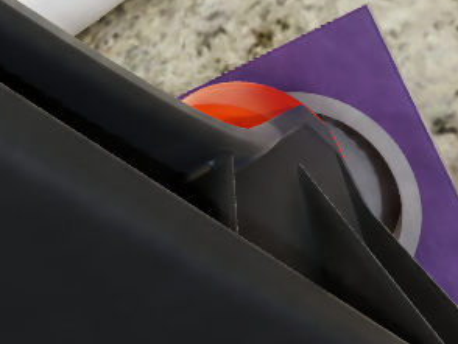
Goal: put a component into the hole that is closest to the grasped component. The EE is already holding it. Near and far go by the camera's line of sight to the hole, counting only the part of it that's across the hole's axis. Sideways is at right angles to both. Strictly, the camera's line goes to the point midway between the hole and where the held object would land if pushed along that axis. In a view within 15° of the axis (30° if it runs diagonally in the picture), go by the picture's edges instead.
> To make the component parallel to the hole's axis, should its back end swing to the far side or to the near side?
Near side

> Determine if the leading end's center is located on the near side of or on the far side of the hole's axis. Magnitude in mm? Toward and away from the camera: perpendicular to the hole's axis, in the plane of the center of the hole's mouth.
Near side, 2.0 mm

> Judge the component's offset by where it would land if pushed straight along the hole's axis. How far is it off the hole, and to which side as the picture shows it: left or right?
16.0 mm to the left

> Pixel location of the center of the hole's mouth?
(296, 210)

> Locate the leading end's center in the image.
(246, 182)

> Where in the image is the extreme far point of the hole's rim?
(251, 289)

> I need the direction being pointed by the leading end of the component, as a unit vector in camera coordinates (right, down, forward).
[0.26, -0.23, 0.94]

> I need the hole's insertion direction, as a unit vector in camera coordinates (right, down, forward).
[0.22, -0.17, 0.96]

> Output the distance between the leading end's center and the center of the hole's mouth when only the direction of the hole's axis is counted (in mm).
4.9 mm

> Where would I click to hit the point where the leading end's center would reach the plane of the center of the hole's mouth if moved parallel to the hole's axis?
(250, 176)
